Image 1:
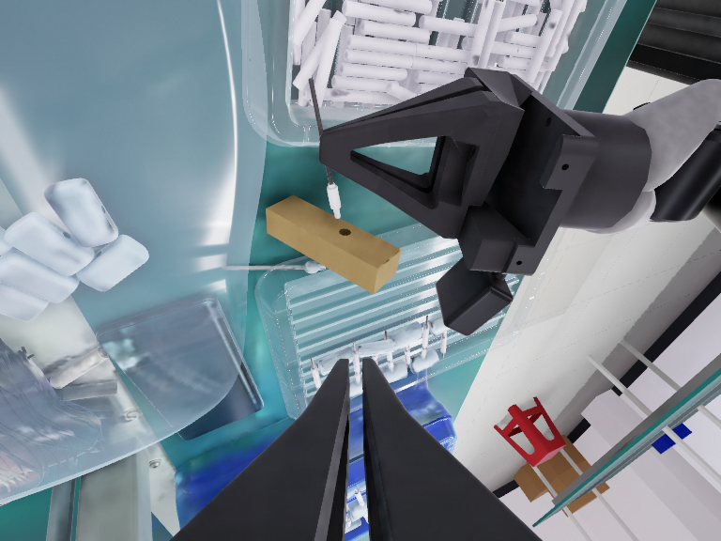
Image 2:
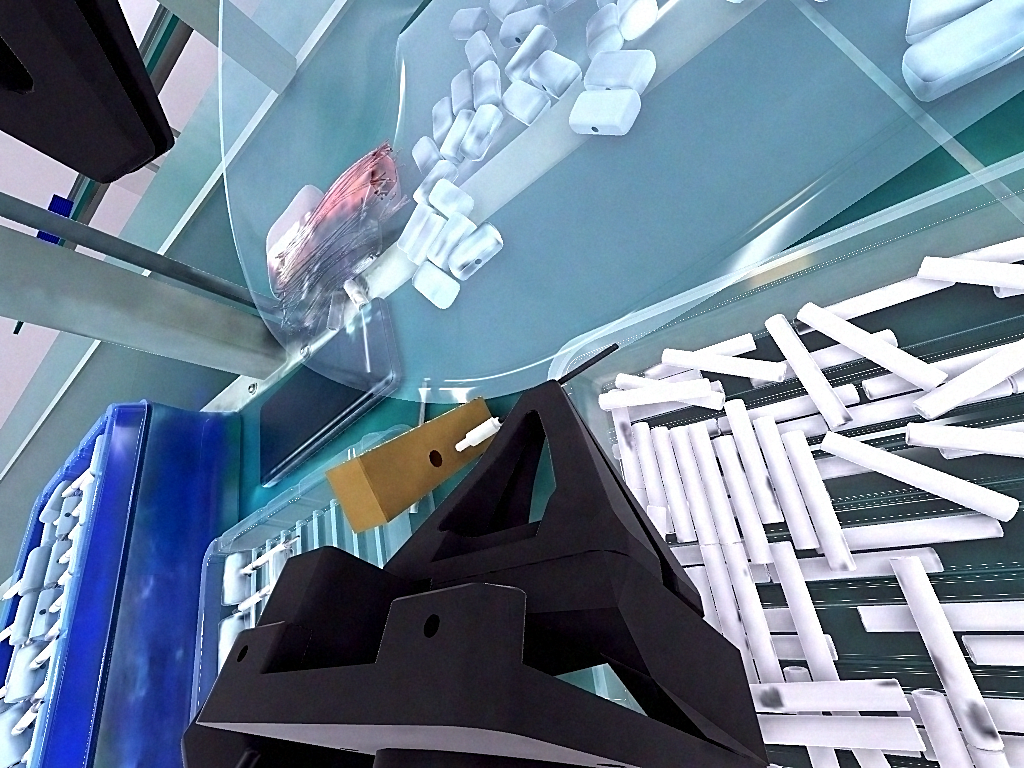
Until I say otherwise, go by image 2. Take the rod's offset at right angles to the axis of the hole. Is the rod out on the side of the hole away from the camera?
Yes
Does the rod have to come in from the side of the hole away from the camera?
Yes
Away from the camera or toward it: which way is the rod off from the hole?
away
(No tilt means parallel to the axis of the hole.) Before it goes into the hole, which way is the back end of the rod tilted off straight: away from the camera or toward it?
The back end is tilted 10° away from the camera.
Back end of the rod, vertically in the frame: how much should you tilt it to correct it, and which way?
9°, down
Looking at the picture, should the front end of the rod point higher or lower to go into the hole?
higher
